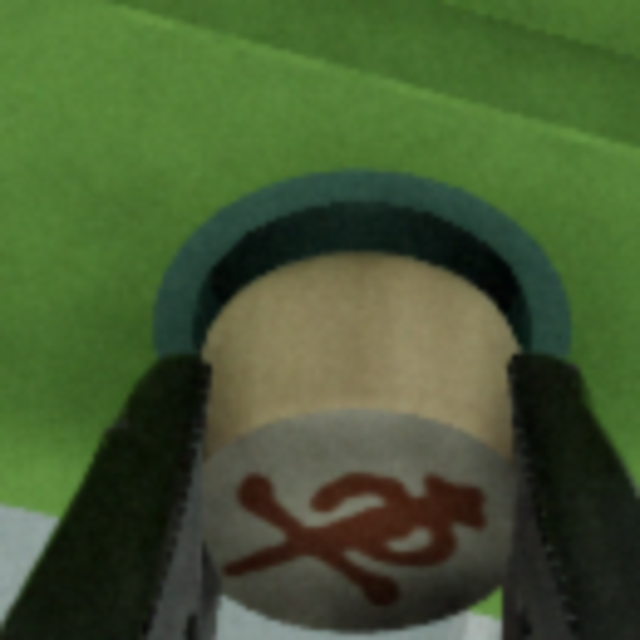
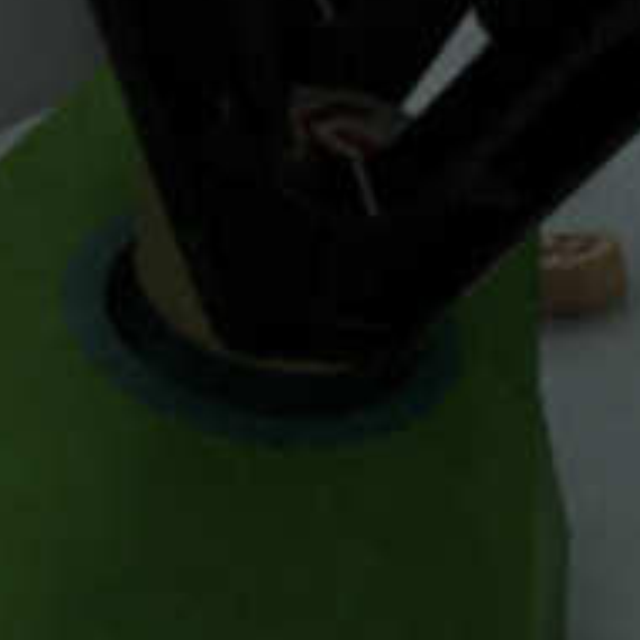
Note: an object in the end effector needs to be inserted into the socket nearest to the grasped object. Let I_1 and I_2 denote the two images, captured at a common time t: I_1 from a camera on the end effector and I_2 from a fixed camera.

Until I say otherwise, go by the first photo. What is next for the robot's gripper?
Tilt the object's back end 4.0 deg toward the camera, pivoting on its leading end. Shift the object 0.0010 m away from the camera. Then push it straight in.
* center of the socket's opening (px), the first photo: [362, 337]
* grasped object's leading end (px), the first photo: [361, 359]
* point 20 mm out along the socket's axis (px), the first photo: [352, 607]
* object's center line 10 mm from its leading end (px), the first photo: [358, 493]
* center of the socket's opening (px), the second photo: [272, 304]
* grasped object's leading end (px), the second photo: [289, 278]
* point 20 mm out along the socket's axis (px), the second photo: [321, 88]
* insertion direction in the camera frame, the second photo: [-0.27, 0.77, 0.57]
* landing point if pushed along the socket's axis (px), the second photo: [283, 305]
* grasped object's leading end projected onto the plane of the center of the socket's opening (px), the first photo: [362, 328]
